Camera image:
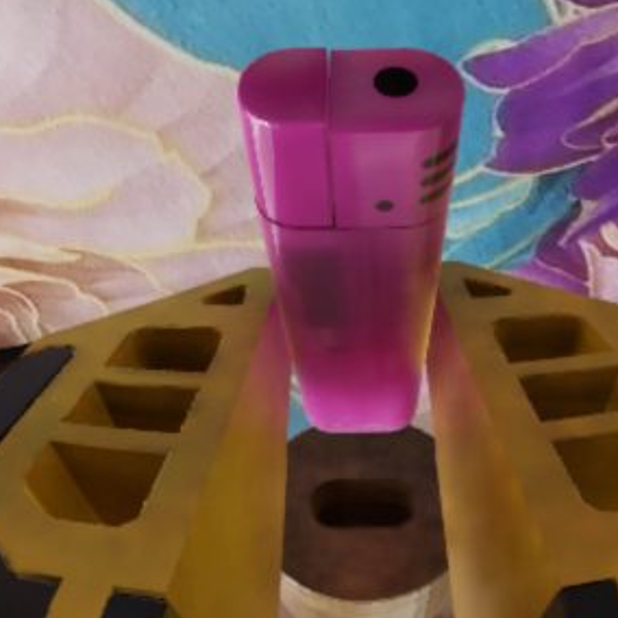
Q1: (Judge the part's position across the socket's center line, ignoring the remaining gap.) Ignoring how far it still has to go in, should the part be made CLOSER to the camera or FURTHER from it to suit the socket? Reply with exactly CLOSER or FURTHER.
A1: CLOSER

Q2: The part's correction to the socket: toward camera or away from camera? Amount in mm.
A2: Toward camera, 10 mm.

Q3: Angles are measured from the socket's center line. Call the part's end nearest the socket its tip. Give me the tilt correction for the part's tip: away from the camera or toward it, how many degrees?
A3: Toward the camera, 14°

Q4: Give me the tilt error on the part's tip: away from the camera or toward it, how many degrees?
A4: Away from the camera, 14°
